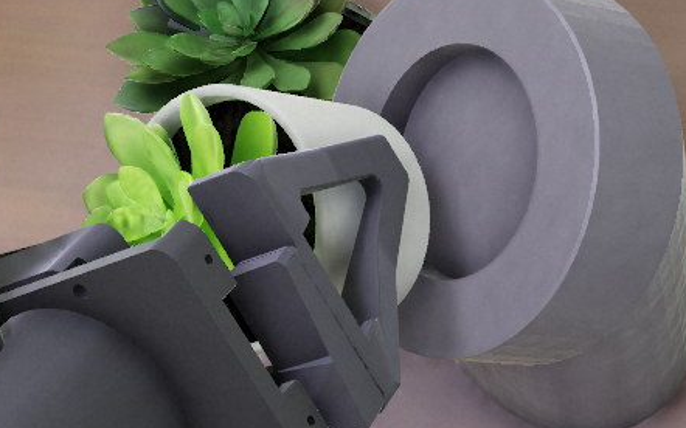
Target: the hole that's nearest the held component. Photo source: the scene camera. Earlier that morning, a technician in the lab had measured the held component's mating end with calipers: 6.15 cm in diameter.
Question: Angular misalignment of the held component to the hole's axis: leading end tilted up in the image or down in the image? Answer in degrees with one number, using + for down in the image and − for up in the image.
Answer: -5.8
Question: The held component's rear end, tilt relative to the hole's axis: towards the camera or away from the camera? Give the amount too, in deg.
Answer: Towards, 8.5°
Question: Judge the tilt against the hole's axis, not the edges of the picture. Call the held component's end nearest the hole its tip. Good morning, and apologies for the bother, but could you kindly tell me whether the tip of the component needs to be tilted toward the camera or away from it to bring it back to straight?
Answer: Toward
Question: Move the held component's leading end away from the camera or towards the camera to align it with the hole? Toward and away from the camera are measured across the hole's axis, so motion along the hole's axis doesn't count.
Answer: Towards
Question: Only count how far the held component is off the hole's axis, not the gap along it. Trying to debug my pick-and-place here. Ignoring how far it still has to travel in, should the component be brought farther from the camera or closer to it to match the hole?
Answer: Closer
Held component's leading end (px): (346, 216)
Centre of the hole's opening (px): (451, 161)
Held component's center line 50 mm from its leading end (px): (219, 222)
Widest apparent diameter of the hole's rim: 238 px
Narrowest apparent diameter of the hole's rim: 165 px
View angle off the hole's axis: 45.7°
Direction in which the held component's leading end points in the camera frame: [0.62, -0.02, 0.78]
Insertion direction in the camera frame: [0.72, 0.09, 0.69]
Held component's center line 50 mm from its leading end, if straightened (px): (201, 199)
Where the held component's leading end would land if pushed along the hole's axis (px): (367, 218)
